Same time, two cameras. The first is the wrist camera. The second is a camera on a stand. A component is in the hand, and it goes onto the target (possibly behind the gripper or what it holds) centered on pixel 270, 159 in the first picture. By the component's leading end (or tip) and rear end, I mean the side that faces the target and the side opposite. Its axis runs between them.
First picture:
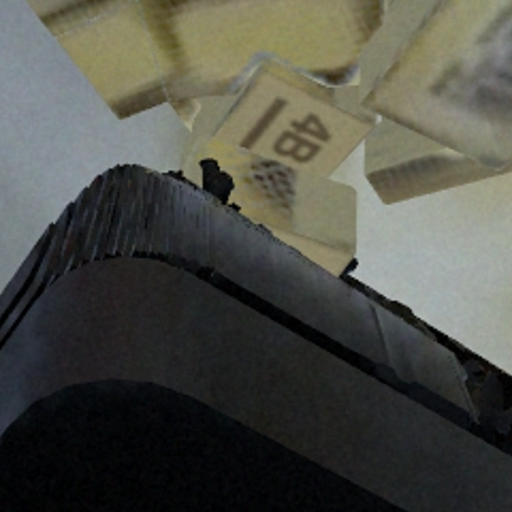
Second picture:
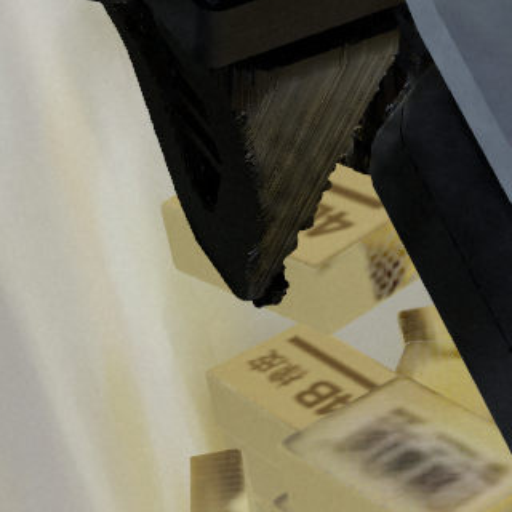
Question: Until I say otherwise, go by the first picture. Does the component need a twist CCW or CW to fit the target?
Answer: It needs a 7° twist CW.
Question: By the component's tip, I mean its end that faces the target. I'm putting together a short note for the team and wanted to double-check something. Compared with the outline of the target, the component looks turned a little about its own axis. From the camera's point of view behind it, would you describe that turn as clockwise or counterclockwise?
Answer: Counterclockwise
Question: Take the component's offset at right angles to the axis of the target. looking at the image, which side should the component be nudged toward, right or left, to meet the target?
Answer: right
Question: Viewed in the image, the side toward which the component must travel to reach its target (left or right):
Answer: Right
